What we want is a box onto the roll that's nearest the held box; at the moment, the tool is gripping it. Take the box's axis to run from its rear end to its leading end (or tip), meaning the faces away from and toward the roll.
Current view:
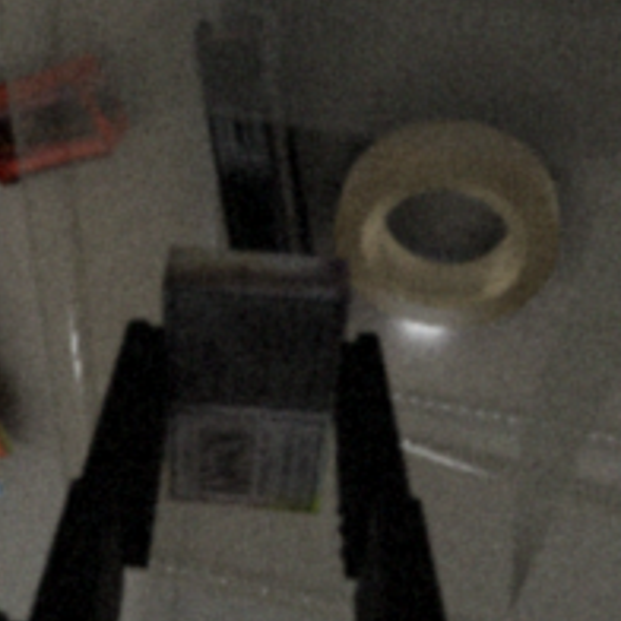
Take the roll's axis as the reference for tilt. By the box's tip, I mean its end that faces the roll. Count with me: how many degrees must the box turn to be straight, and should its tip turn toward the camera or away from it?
4 degrees, toward the camera.
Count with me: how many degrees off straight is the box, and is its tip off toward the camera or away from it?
4 degrees, away from the camera.
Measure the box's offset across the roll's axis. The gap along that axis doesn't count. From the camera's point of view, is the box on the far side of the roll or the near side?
The near side
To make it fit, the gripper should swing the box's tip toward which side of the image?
Right
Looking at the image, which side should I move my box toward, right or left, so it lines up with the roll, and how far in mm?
Right, 30.7 mm
